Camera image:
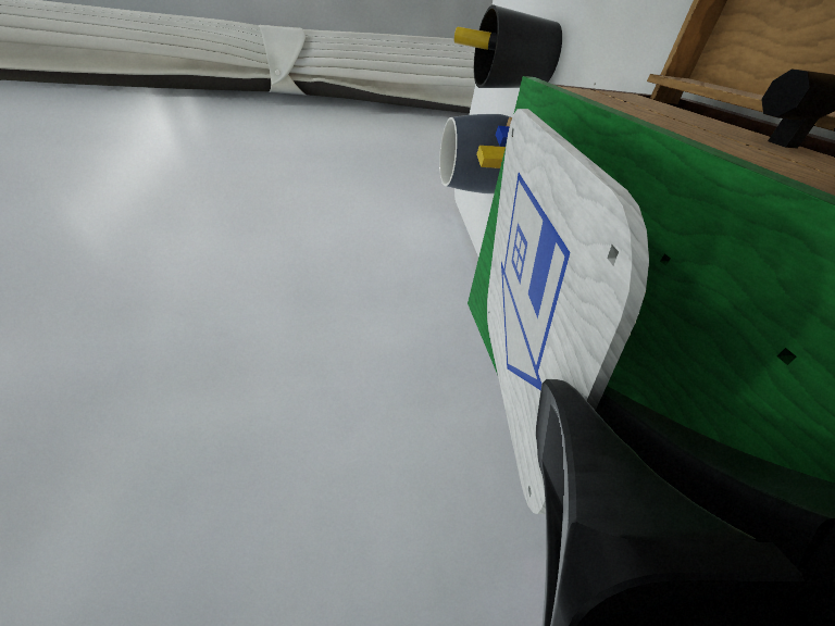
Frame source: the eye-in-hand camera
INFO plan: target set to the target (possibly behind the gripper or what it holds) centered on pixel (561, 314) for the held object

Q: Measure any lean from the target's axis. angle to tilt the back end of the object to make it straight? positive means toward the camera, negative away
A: +12°

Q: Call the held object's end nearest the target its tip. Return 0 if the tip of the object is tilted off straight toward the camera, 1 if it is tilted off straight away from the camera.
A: 0

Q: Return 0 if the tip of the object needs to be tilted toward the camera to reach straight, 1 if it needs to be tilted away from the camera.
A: 1

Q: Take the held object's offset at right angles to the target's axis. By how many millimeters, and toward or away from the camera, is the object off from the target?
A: 19.1 mm toward the camera.

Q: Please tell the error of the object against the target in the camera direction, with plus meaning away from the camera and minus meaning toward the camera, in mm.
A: -19.1 mm

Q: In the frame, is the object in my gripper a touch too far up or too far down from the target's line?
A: up
